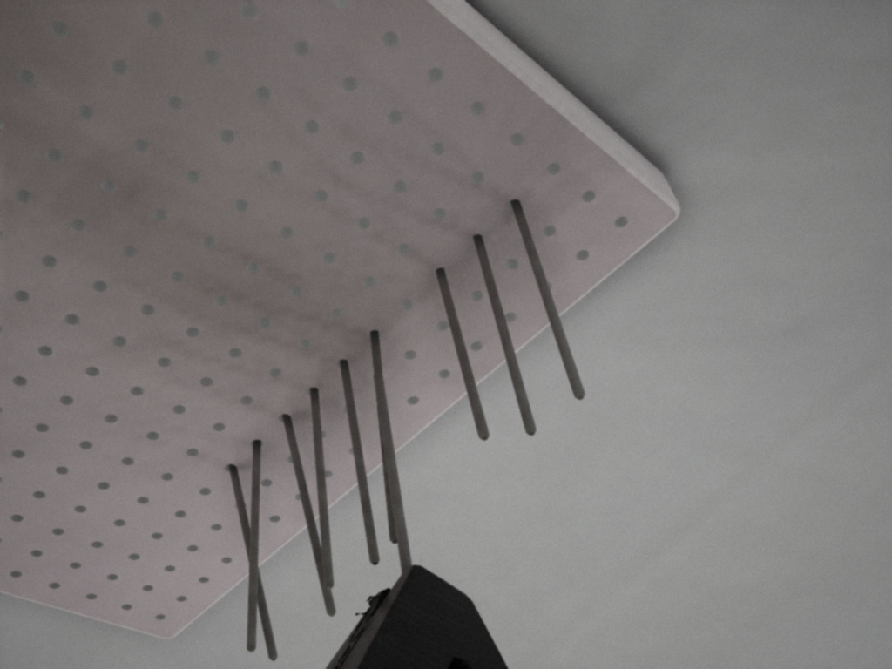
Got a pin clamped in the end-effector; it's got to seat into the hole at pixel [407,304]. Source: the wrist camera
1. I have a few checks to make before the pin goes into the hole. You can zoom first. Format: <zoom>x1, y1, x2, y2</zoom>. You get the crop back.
<zoom>240, 280, 500, 540</zoom>
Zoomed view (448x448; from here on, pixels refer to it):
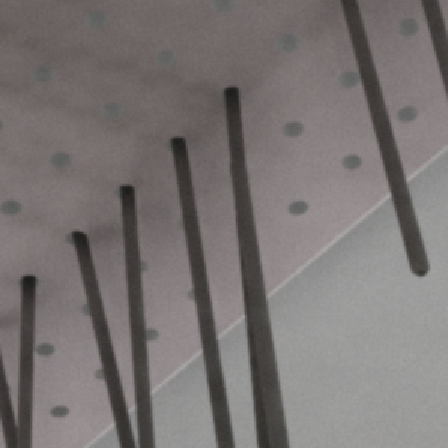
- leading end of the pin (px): [236, 161]
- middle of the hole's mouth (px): [287, 43]
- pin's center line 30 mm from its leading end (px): [270, 383]
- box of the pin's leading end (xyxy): [228, 155, 244, 166]
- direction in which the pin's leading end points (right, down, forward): [-0.15, -0.65, 0.75]
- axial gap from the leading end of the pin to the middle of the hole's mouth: 18.5 mm
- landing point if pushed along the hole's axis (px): [219, 42]

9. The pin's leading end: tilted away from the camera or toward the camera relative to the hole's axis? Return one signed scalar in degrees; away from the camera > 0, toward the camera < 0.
3

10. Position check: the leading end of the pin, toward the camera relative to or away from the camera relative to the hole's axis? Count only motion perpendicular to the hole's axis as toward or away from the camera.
toward

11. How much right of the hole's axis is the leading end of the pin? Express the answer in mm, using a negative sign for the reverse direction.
-7.5

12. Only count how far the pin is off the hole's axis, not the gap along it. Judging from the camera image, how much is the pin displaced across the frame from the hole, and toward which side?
7.5 mm toward the left
